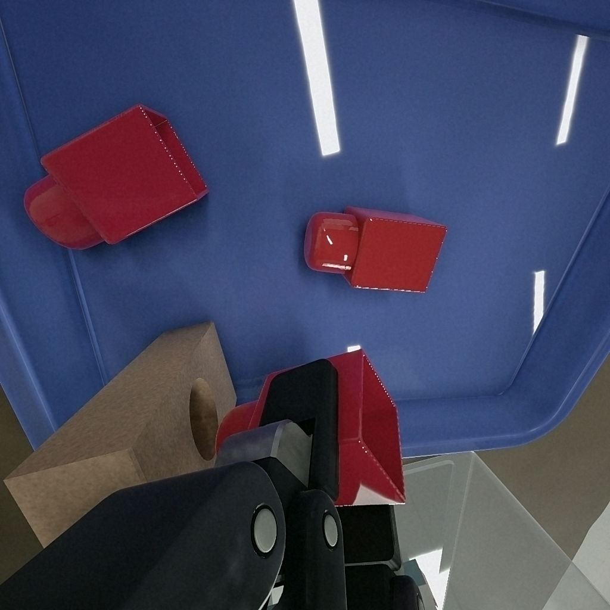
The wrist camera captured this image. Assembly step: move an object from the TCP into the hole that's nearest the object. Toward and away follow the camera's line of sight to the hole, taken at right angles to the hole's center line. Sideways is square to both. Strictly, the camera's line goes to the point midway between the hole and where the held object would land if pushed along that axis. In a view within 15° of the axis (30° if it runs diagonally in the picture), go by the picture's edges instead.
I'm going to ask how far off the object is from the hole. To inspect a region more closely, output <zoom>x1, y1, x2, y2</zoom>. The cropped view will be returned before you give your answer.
<zoom>160, 290, 460, 590</zoom>
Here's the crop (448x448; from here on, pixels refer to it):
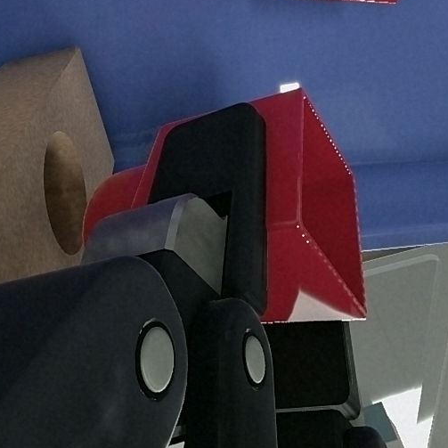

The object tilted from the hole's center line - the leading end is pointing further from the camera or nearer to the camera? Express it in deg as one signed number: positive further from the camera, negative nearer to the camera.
29

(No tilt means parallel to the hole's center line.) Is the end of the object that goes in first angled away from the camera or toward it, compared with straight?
away

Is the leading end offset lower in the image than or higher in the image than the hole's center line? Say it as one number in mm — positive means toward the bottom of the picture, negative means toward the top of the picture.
12.2

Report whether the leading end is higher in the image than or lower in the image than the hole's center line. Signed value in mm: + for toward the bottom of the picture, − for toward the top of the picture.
12.2

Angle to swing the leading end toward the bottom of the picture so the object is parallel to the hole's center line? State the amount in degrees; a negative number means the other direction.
2

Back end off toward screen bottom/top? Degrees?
Toward screen bottom, 2°

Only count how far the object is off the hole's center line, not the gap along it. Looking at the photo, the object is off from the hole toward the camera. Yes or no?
Yes

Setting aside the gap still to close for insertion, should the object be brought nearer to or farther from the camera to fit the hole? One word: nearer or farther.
farther

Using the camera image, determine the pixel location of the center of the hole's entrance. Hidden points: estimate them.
(67, 190)

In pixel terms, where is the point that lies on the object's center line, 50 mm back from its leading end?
(299, 200)

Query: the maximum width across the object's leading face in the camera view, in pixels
104 px

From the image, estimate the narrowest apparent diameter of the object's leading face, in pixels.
66 px

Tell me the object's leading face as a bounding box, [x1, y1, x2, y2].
[77, 180, 143, 284]

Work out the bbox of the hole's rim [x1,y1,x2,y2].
[43, 131, 87, 255]

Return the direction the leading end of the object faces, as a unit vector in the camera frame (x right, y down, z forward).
[-0.85, 0.32, 0.41]

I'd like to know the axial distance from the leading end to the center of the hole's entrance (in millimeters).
12.0 mm

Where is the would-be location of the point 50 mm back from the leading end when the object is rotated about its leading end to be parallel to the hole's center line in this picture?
(305, 180)

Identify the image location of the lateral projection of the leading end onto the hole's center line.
(111, 179)

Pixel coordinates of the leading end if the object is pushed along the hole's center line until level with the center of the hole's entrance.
(65, 242)
